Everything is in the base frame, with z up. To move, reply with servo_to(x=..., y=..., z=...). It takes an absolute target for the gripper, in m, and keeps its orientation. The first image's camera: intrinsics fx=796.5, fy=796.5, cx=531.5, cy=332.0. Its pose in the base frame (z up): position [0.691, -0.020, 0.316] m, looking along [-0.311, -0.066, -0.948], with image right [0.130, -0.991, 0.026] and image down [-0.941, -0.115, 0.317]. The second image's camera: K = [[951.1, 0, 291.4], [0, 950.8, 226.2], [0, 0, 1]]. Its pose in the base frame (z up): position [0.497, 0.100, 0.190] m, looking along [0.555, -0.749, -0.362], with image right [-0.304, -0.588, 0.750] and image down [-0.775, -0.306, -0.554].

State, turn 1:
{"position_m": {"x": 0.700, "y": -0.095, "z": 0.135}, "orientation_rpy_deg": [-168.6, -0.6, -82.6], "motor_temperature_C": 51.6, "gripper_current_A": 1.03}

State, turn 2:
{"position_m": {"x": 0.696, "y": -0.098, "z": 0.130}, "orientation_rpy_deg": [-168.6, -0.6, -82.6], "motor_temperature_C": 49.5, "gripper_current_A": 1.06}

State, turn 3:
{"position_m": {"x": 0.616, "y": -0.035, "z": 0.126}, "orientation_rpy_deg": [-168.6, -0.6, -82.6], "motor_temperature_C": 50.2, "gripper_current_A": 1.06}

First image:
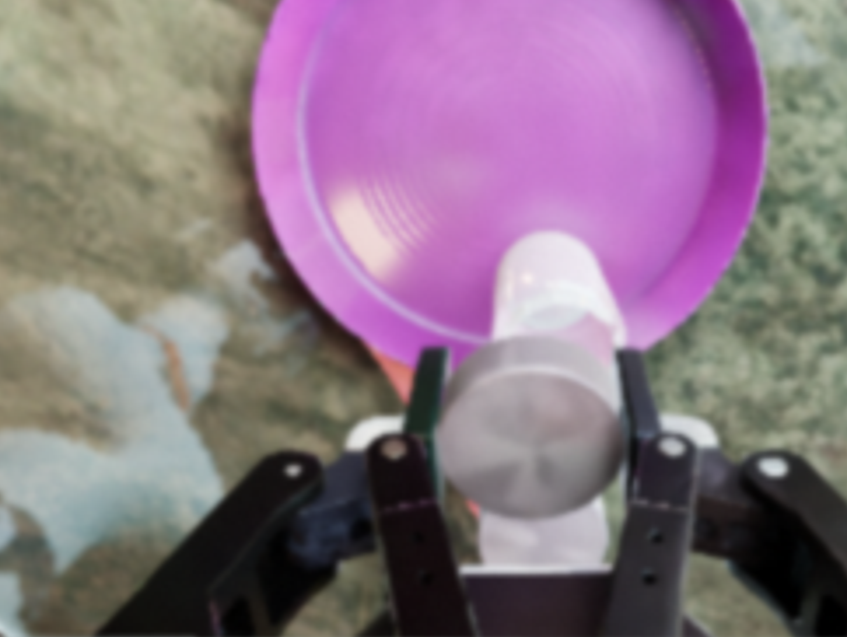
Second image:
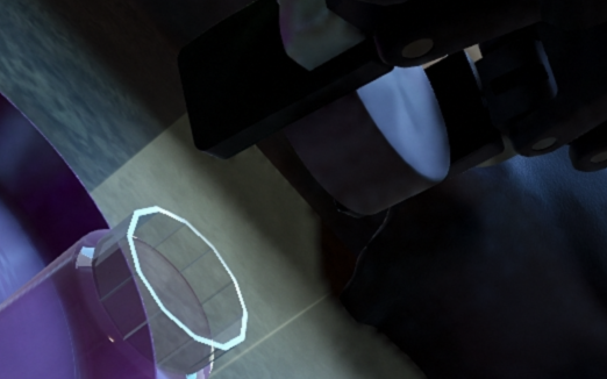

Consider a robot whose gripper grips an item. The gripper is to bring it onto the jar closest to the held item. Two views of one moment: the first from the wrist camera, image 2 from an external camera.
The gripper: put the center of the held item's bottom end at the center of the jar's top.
servo_to(x=0.613, y=-0.046, z=0.078)
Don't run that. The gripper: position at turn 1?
{"x": 0.700, "y": -0.095, "z": 0.135}
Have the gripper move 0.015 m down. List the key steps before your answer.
Now at {"x": 0.616, "y": -0.035, "z": 0.126}
Move by {"x": 0.000, "y": 0.000, "z": -0.015}
x: 0.616 + 0.000 = 0.616
y: -0.035 + 0.000 = -0.035
z: 0.126 - 0.015 = 0.111
Final answer: servo_to(x=0.616, y=-0.035, z=0.111)
